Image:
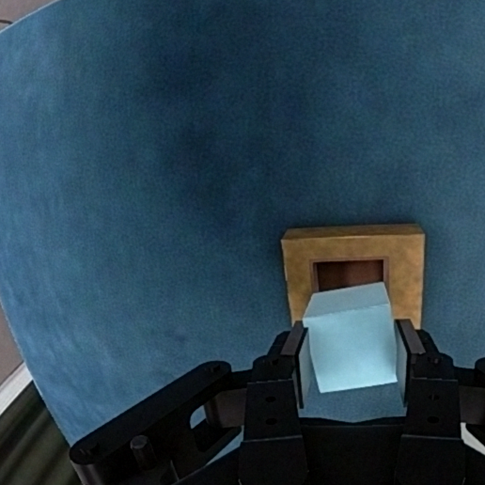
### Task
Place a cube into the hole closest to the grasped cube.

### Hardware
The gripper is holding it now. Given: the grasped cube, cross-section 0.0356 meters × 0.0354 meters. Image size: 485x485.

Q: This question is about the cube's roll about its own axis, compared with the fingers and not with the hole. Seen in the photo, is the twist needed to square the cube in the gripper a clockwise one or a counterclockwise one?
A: It's a clockwise twist.
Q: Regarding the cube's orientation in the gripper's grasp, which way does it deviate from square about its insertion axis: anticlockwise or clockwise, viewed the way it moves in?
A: Anticlockwise
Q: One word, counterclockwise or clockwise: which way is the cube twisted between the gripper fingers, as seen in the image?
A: counterclockwise
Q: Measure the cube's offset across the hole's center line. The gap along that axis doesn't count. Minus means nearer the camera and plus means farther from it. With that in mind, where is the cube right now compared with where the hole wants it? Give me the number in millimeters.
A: +8.1 mm
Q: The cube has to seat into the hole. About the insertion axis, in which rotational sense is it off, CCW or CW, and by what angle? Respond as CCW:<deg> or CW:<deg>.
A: CCW:8
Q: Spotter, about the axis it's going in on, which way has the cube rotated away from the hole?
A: Counterclockwise
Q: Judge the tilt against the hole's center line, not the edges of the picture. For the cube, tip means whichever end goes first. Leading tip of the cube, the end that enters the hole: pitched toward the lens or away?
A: Away
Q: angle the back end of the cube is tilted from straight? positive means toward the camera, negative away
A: +11°
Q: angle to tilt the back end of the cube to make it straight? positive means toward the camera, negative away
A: -11°
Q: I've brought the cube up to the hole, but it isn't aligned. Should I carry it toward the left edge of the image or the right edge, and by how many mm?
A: The left edge, 1.8 mm
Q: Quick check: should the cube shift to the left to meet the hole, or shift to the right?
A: It should shift to the left.
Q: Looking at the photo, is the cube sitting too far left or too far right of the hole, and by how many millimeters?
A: Too far right, 1.8 mm
